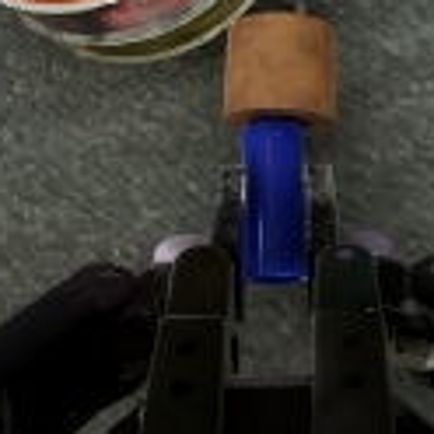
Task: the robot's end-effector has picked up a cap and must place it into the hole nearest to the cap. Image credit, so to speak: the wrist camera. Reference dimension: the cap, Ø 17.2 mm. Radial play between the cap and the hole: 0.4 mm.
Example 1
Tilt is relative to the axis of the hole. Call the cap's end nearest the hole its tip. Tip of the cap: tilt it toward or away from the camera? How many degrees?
Toward, 5°

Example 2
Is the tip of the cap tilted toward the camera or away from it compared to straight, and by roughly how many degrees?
Away from the camera, 5°

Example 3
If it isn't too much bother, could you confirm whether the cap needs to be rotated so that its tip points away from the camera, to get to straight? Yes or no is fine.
No

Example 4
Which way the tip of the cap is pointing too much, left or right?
It points too much to the left.

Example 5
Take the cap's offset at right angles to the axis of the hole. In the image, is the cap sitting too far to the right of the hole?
No

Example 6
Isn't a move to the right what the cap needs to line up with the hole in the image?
Yes
